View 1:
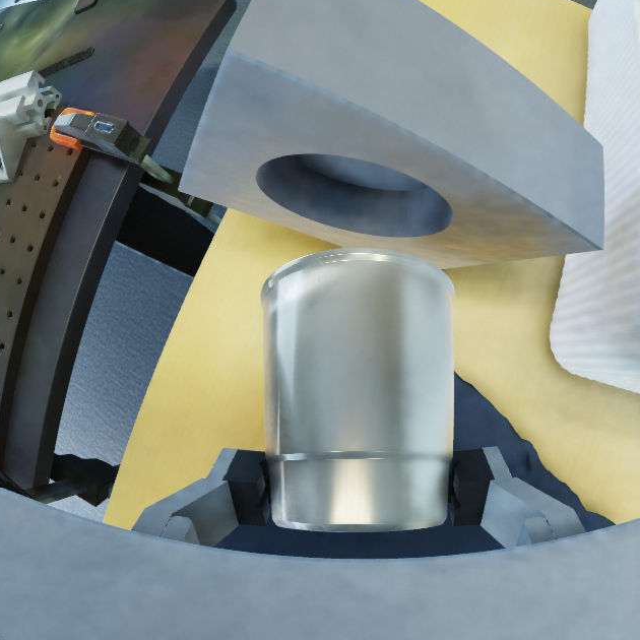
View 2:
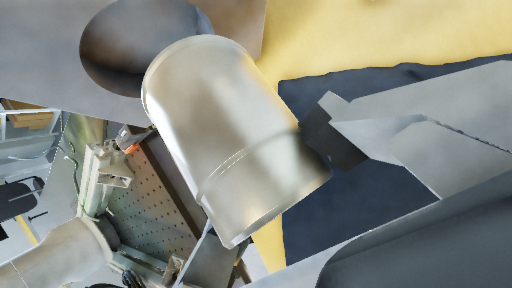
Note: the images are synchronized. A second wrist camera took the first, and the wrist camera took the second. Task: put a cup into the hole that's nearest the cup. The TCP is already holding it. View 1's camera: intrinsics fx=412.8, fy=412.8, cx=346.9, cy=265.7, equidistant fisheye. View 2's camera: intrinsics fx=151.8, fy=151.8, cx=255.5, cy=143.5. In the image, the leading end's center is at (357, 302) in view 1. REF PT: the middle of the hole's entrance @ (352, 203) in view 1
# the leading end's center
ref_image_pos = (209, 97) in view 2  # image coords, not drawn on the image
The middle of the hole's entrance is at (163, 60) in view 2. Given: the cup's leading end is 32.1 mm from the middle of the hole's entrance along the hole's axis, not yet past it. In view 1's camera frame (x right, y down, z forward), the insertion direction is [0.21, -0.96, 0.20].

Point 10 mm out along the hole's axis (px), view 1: (346, 230)
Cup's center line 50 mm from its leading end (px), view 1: (359, 455)
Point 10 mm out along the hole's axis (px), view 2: (173, 75)
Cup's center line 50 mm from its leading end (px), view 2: (254, 166)
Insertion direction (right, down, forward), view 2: [-0.56, -0.83, 0.00]
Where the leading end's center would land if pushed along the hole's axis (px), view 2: (178, 51)
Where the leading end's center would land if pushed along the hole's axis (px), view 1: (376, 212)
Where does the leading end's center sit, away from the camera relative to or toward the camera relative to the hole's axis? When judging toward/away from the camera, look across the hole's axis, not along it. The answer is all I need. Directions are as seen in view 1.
Away
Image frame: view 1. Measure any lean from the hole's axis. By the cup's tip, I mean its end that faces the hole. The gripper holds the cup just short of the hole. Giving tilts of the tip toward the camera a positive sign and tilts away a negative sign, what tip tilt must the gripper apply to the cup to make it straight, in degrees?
+22°
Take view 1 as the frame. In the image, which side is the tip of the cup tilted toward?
Left
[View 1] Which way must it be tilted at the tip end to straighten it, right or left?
right
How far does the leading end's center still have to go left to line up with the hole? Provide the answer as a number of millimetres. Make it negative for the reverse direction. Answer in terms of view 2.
+10
